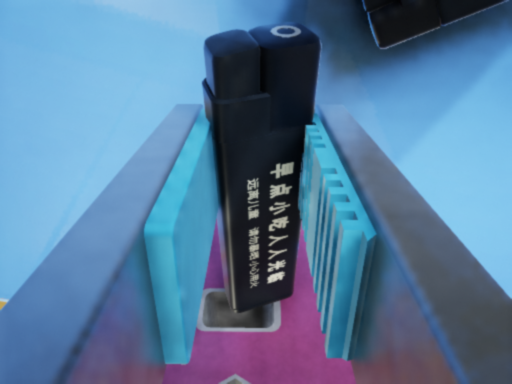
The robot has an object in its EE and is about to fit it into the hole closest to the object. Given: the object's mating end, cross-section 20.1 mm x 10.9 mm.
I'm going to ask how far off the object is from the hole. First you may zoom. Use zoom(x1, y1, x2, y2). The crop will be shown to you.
zoom(130, 104, 410, 384)
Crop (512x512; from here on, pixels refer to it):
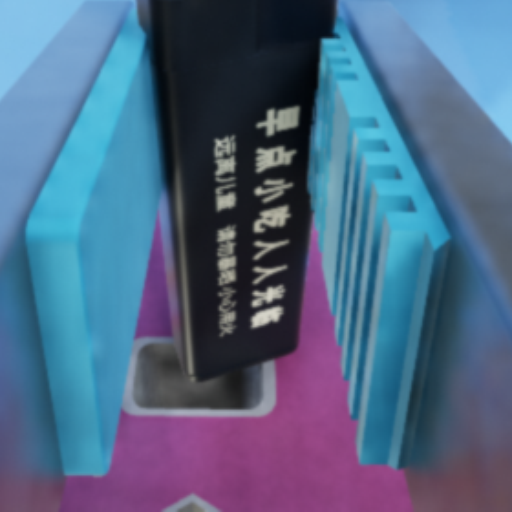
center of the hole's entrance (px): (198, 375)
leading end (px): (235, 343)
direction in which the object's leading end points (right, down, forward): [0.01, 0.73, 0.68]
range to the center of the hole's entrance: 11.9 cm
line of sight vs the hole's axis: 31°
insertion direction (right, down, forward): [0.00, 0.74, 0.67]
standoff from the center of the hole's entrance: 1.3 mm
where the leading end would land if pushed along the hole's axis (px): (235, 347)
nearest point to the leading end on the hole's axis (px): (198, 370)
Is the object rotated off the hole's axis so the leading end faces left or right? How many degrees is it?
0°
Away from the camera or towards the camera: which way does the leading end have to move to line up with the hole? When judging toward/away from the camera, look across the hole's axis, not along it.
towards
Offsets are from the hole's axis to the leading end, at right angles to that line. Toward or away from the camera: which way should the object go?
Toward the camera
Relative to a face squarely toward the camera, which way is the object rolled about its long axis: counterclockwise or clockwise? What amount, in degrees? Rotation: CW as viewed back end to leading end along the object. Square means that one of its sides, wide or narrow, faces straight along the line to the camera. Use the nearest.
counterclockwise, 19°
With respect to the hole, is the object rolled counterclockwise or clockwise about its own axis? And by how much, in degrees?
counterclockwise, 20°
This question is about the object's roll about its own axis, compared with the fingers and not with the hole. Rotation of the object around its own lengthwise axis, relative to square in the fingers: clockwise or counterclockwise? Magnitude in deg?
counterclockwise, 19°
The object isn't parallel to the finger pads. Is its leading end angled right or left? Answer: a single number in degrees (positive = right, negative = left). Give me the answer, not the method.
0
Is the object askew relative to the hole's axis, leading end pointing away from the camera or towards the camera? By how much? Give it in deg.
away, 1°
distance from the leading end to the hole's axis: 8.0 mm
